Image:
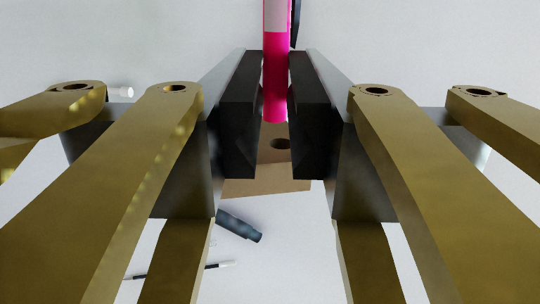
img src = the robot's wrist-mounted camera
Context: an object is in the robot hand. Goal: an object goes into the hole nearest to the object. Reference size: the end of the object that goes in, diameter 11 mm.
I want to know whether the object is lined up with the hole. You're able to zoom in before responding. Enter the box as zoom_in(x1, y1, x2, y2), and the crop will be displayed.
zoom_in(210, 30, 390, 210)
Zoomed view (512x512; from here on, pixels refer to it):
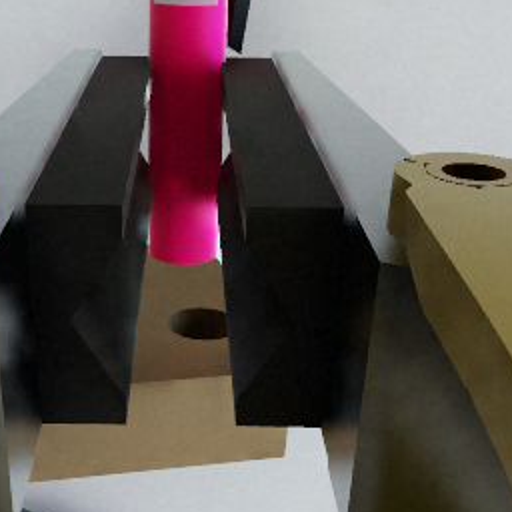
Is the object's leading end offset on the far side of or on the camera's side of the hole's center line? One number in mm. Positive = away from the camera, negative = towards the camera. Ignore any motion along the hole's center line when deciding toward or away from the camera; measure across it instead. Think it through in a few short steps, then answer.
Leading end at [183, 251], hole at [202, 323]
Gap along the axis ≈ 15.6 mm
Pushed straight in, it lands at [180, 339]
Its miss has a component of 16.8 px towards the camera
Scale that way ≈ 2.65 px/mm
Offset = 16.8 / 2.65 = 6.3 mm
Final answer: -6.3
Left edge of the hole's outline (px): [166, 322]
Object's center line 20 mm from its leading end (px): [185, 124]
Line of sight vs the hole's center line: 64 deg
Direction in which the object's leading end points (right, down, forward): [-0.01, 0.89, 0.46]
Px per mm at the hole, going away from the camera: 2.6
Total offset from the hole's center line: 7.4 mm
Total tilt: 1 deg
